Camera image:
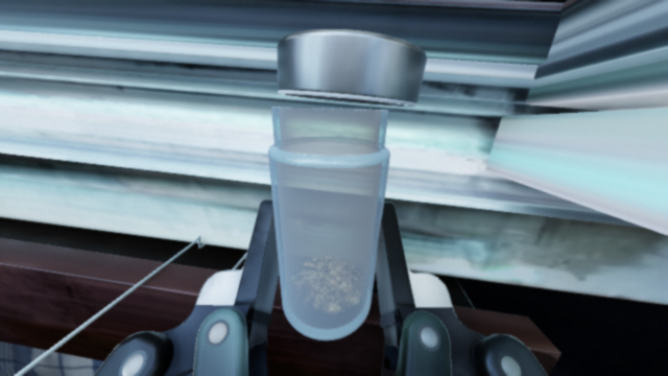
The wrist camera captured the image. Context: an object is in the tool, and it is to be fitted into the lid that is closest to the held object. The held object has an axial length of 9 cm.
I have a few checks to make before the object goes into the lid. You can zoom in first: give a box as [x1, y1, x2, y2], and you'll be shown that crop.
[140, 0, 500, 360]
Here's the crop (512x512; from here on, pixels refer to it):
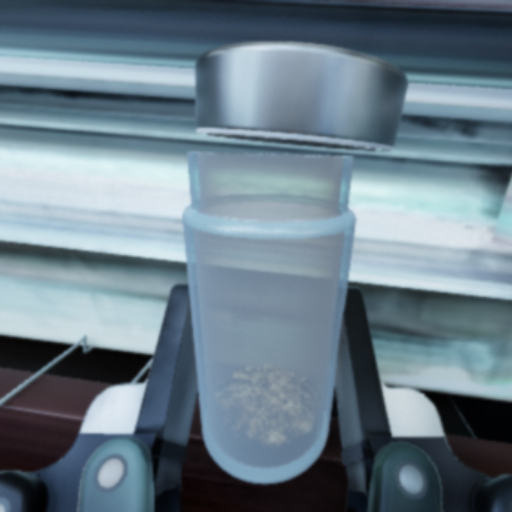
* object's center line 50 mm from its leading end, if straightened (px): (258,331)
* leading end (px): (271,153)
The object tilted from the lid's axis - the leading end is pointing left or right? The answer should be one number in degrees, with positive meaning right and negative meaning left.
-3
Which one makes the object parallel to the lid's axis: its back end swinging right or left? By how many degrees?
left, 3 degrees
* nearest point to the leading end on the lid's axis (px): (292,155)
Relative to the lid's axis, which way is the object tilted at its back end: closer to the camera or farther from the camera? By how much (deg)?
0 degrees
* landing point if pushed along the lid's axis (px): (272,140)
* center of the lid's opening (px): (293,142)
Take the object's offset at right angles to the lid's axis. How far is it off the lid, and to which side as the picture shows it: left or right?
5.2 mm to the left
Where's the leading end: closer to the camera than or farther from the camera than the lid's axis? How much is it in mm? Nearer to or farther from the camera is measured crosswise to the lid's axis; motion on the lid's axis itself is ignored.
Unclear from this view: probably between 9.0 mm closer and 21.0 mm farther. I'd look again from closer, or from another side.
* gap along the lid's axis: 2.9 mm
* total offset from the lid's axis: 5.2 mm
